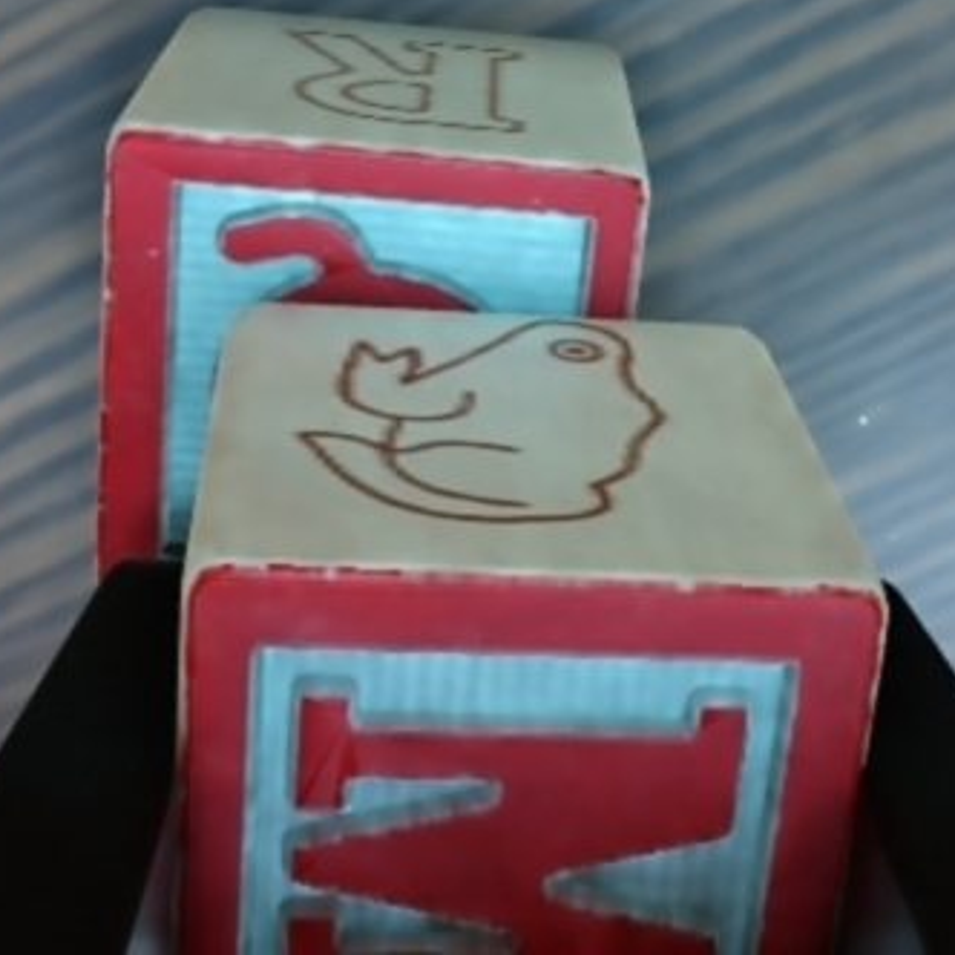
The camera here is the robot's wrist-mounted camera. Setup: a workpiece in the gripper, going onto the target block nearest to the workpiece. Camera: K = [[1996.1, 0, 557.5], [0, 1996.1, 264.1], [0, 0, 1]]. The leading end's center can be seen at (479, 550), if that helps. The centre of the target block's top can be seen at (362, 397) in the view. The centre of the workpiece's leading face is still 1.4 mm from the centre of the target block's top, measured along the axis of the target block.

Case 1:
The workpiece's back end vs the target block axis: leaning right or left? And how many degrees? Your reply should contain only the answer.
4° right
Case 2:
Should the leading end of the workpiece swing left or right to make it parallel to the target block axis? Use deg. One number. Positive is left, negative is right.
-4
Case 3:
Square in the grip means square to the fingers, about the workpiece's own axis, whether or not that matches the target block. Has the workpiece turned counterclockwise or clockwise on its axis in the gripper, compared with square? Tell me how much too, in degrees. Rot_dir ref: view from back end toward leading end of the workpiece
1° clockwise
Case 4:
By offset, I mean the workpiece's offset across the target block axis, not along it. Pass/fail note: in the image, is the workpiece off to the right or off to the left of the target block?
Off to the right
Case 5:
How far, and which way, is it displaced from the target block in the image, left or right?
7 mm right
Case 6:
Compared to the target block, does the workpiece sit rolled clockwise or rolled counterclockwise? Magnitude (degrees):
1° counterclockwise
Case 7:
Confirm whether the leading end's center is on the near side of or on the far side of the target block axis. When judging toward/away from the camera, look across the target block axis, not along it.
far side
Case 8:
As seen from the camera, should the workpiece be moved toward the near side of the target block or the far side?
near
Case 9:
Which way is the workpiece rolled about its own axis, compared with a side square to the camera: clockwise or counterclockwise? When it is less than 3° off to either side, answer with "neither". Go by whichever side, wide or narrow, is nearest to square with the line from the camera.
clockwise
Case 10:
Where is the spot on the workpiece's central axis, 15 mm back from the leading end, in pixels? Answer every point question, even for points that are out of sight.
(495, 691)
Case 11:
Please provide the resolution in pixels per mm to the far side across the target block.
16.1
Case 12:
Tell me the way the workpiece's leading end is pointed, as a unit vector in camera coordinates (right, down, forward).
[-0.09, -0.34, 0.93]
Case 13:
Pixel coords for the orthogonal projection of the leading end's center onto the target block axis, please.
(361, 408)
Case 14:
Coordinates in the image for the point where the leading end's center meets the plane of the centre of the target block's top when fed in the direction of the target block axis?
(480, 539)
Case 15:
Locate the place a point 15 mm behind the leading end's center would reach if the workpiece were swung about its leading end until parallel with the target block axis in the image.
(476, 690)
